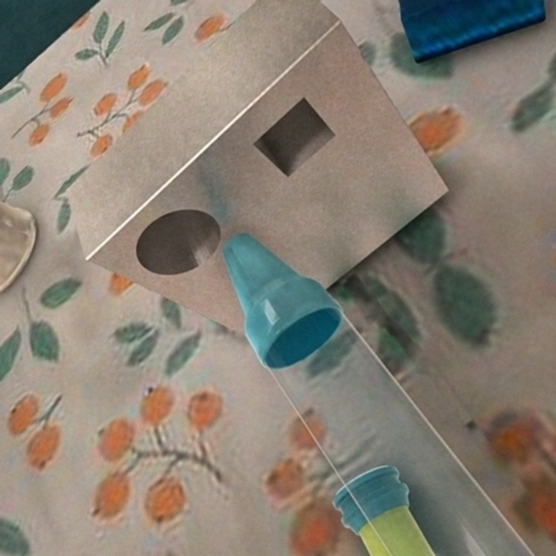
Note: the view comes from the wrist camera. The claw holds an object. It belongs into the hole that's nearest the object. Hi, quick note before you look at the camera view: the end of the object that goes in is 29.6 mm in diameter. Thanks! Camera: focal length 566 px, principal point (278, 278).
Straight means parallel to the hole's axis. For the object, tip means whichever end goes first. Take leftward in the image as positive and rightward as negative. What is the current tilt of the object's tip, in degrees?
6.9°

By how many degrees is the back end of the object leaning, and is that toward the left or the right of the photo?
6.9°, toward the right.

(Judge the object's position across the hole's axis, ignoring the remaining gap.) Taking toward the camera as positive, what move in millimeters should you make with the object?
4 mm

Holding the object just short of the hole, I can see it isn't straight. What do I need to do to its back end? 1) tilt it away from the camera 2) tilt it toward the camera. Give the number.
2

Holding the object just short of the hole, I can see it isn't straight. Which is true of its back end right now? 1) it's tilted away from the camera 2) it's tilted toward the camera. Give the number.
1

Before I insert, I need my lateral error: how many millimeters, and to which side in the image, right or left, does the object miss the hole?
18 mm, right

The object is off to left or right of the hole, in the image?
Right
